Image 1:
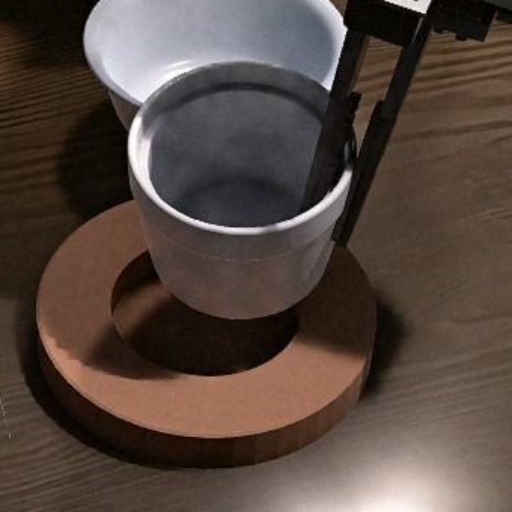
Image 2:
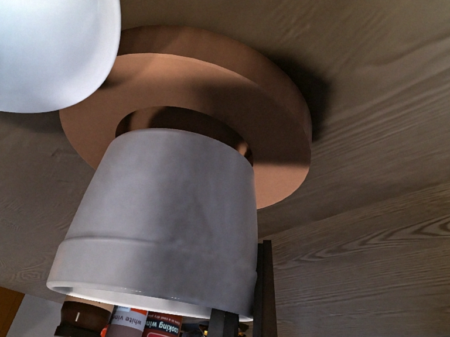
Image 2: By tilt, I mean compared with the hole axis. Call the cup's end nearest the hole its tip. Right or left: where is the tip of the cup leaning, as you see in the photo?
left
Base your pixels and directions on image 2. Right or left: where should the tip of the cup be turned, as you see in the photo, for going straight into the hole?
right
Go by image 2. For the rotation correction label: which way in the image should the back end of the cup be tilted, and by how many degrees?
Left, 4°
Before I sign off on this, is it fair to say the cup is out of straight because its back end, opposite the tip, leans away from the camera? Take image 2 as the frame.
Yes
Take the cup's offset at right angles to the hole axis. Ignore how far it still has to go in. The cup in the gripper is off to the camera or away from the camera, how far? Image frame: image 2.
To the camera, 18.5 mm.
